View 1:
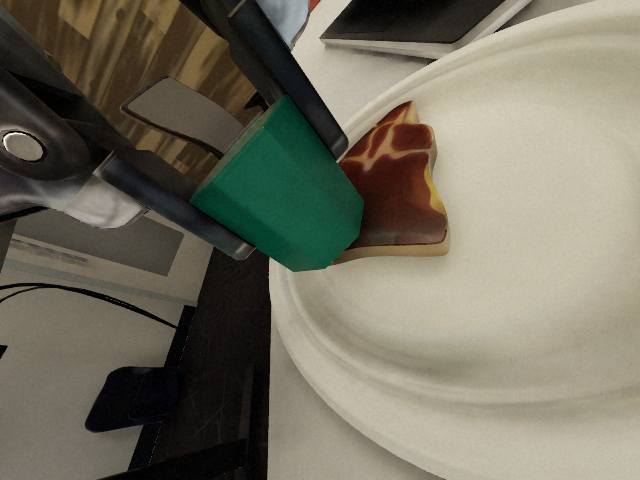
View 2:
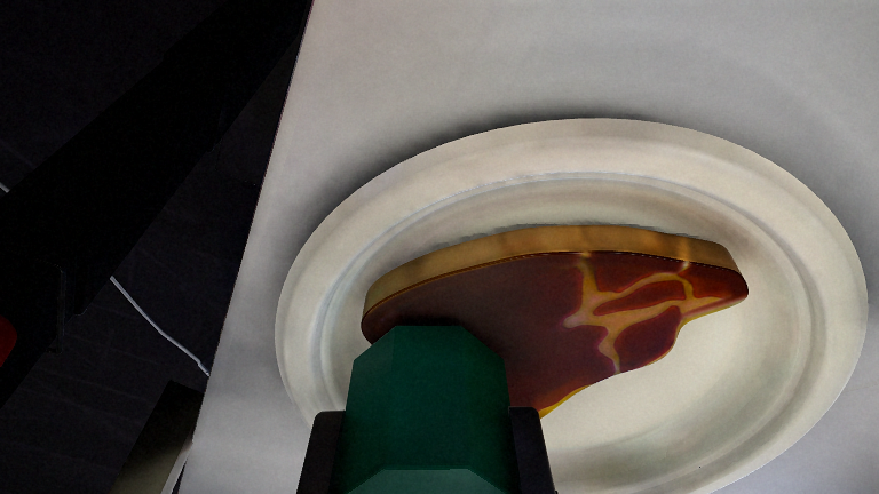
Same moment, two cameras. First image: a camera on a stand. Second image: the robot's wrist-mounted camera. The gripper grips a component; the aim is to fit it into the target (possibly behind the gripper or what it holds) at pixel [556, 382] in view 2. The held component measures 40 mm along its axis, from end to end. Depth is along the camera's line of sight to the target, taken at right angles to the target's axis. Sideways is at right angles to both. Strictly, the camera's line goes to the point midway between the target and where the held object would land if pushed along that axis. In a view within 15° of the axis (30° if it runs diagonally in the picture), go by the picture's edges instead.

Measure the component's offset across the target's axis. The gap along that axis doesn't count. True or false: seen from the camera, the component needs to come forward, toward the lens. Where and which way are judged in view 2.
False
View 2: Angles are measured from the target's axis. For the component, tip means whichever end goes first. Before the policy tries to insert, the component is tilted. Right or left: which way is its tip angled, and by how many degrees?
Left, 4 degrees
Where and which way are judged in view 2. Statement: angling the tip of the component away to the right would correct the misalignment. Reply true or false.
true
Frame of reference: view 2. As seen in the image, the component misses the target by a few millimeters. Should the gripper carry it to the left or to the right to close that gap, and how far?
To the right, 33.2 mm
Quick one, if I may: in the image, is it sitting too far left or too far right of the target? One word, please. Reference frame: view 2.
left
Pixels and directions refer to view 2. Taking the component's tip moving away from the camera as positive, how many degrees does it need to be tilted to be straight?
-6°
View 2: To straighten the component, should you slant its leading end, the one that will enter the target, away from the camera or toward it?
toward
